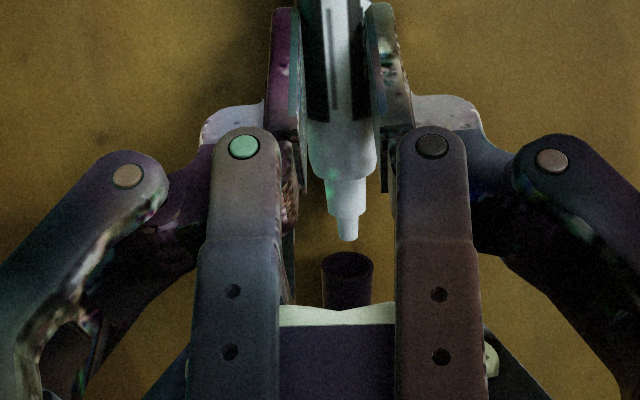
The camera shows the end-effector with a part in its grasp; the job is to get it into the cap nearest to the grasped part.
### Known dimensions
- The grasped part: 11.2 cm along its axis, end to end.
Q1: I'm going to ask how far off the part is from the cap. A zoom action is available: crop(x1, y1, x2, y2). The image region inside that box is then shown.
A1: crop(240, 140, 450, 350)
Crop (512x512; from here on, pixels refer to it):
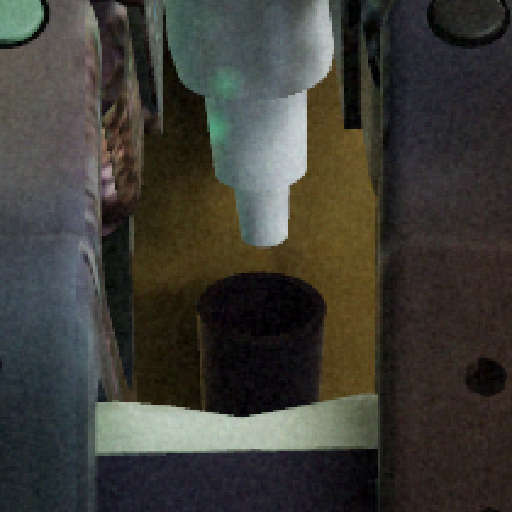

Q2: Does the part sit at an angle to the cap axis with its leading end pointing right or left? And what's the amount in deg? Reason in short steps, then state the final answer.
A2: Leading end at (264, 234)
20 mm back along its center line: (254, 69)
If it were straight, that would be at (266, 68)
The difference has a component of 12.6 px left
At about 9.74 px/mm, that's 12.6 / 9.74 = 1.3 mm
Its tail end leans asin(1.3 / 20) = 4° that way, so its leading end points right
Answer: Right, 4°

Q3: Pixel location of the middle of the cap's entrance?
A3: (261, 306)

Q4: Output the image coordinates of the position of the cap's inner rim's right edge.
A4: (314, 307)

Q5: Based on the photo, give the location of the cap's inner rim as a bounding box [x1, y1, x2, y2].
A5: [210, 278, 313, 336]

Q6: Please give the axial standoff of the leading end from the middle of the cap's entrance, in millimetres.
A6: 9.4 mm

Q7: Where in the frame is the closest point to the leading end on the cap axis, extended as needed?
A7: (262, 234)

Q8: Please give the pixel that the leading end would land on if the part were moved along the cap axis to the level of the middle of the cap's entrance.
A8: (263, 306)

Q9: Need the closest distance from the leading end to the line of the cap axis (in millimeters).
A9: 0.2 mm
